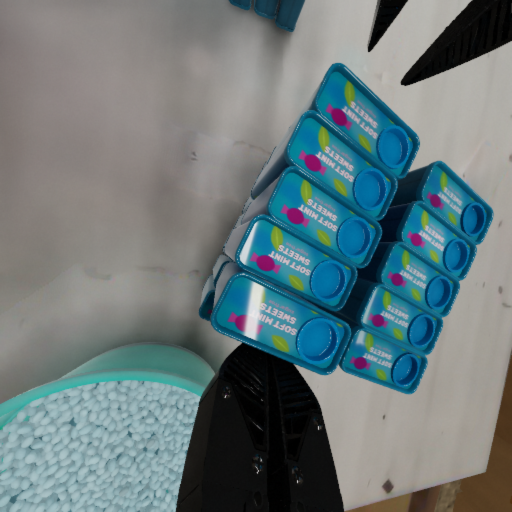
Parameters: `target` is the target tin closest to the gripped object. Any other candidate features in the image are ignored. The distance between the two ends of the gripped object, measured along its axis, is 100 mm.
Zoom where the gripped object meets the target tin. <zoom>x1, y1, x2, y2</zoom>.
<zoom>170, 250, 310, 390</zoom>
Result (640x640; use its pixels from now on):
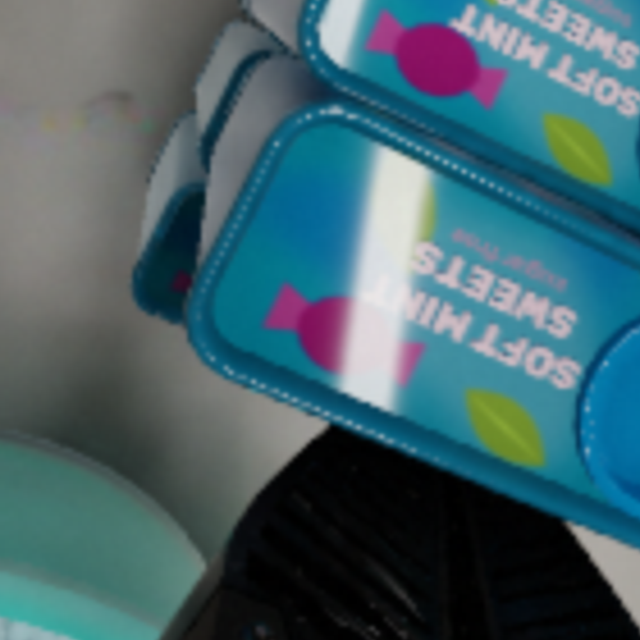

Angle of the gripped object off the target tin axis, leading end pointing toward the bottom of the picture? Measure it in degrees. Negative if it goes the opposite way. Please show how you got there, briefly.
Leading end at [386, 180]
50 mm back along its center line: [437, 239]
If it were straight, that would be at [447, 251]
The difference has a component of 13.0 px toward the top of the picture
At about 5.25 px/mm, that's 13.0 / 5.25 = 2.5 mm
Its back end leans asin(2.5 / 50) = 3° that way, so its leading end points toward the bottom of the picture
=> +3

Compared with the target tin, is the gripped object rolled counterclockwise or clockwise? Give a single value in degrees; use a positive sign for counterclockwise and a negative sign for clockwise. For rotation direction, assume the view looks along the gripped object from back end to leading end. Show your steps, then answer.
Across its leading end, its midline runs from [353, 246] to [419, 116]
Matched to the target tin, that would run from [355, 246] to [418, 115]
So it's rolled about 1° clockwise
=> -1

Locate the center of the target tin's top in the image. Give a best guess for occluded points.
[368, 171]

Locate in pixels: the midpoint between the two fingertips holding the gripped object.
[413, 386]

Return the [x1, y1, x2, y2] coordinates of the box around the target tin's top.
[183, 36, 534, 293]

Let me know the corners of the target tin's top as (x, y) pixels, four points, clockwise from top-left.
[249, 36], [534, 171], [476, 293], [183, 169]

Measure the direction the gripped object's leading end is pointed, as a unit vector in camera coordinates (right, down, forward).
[-0.19, -0.03, 0.98]

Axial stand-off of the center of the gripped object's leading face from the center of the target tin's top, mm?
Hard to tell at this size: about 0 to 14 mm. A closer look would help.

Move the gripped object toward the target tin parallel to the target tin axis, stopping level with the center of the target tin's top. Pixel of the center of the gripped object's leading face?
[378, 170]
